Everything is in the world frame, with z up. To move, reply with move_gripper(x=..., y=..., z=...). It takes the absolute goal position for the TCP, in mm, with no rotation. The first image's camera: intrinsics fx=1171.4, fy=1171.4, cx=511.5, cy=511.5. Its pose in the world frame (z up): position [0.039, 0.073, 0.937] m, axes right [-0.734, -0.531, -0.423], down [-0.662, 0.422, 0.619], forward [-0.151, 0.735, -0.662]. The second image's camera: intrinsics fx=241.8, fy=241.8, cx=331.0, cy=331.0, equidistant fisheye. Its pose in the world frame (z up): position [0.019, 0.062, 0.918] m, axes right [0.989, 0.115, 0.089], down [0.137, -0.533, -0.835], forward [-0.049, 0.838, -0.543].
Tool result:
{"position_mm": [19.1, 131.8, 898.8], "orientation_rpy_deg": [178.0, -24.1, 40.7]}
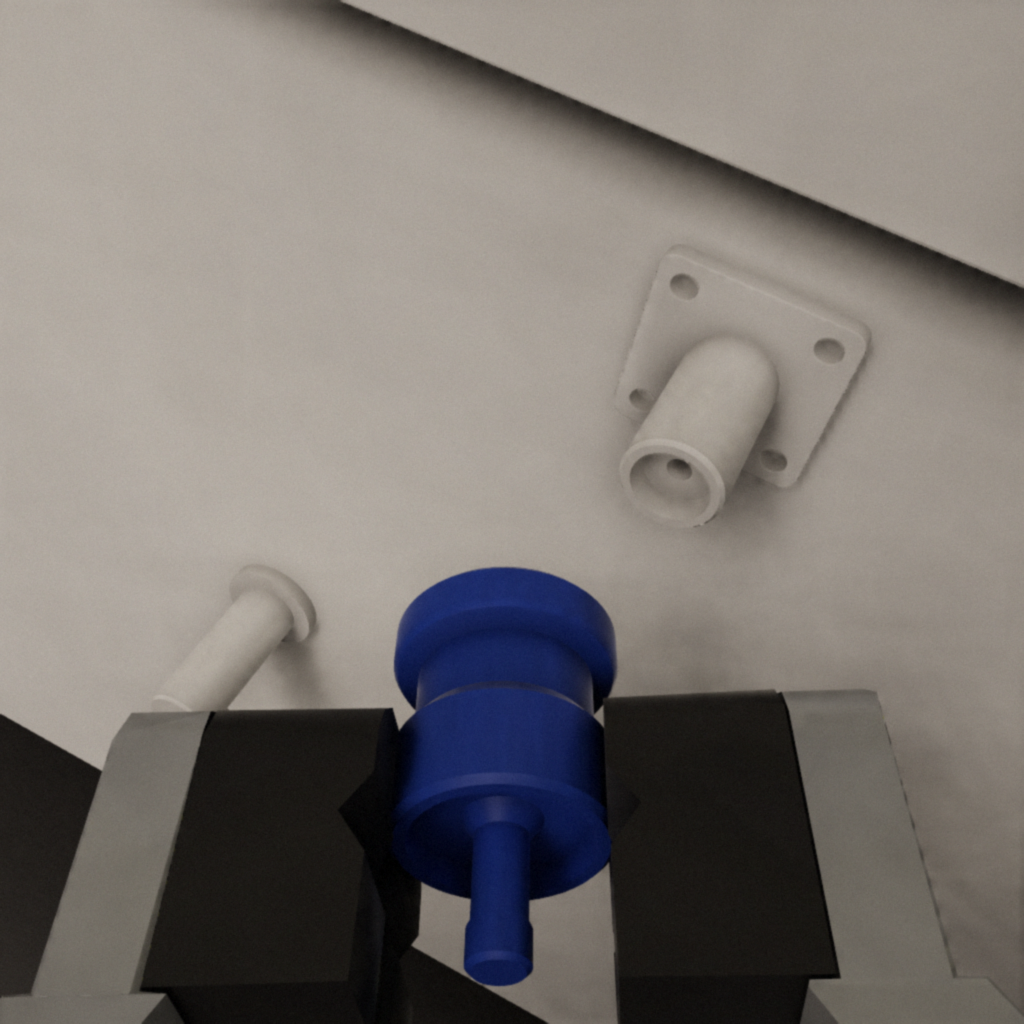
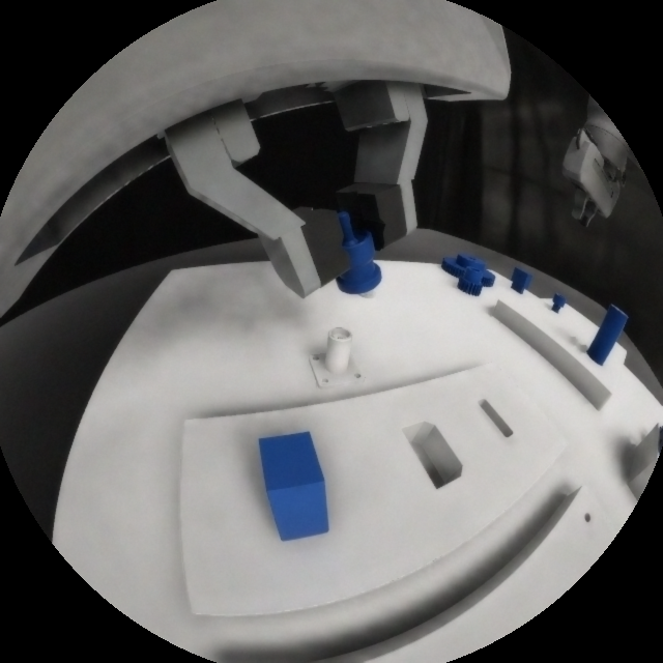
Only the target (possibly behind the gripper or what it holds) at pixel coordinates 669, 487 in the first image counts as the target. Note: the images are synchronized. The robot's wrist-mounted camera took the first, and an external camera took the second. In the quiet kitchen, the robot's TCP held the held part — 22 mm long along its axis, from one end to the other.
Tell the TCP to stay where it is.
move_gripper(x=19.1, y=131.8, z=898.8)
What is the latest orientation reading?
[178.0, -24.1, 40.7]
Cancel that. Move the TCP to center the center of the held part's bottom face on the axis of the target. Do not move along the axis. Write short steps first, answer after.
Now at [19.1, 131.8, 898.8]
Move by [-3.8, -2.9, 0.0]
x: 19.1 - 3.8 = 15.3
y: 131.8 - 2.9 = 128.9
z: 898.8 + 0.0 = 898.8
Answer: move_gripper(x=15.3, y=128.9, z=898.8)
